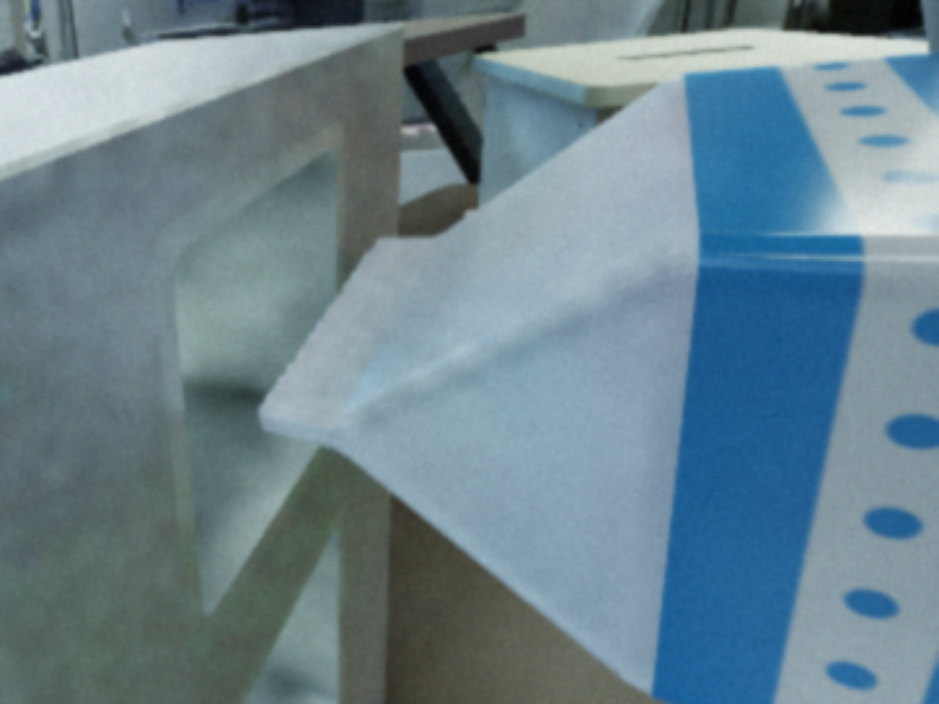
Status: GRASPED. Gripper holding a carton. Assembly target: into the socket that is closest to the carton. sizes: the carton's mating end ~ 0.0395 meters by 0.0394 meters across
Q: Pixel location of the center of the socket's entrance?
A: (277, 359)
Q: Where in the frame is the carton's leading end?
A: (325, 317)
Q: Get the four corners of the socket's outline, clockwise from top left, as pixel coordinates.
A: (169, 256), (336, 143), (337, 417), (204, 626)
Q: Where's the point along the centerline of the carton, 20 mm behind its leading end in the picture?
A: (531, 340)
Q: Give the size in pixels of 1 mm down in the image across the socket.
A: 8.7
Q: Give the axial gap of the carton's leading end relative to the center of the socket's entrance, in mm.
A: 4.3
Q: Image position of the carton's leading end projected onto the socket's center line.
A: (314, 367)
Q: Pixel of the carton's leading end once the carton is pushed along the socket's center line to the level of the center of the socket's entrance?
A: (288, 311)
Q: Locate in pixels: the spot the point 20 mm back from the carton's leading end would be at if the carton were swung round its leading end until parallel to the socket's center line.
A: (530, 353)
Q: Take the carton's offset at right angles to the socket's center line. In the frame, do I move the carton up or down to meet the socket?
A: down
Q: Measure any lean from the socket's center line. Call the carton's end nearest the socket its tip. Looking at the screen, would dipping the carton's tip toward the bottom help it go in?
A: No
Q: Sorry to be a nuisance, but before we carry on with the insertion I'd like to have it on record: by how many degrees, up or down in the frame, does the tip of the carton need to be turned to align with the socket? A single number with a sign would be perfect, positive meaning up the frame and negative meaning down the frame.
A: +3°
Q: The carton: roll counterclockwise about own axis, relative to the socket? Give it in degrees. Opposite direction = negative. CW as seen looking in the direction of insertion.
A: 6
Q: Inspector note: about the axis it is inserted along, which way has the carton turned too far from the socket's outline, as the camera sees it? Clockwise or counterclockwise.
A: counterclockwise
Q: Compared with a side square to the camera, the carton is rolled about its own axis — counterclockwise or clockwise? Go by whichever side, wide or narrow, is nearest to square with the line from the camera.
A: counterclockwise
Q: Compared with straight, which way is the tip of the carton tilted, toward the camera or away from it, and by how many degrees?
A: Away from the camera, 3°
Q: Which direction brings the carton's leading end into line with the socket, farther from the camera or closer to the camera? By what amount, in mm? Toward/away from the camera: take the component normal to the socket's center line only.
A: 0.9 mm closer
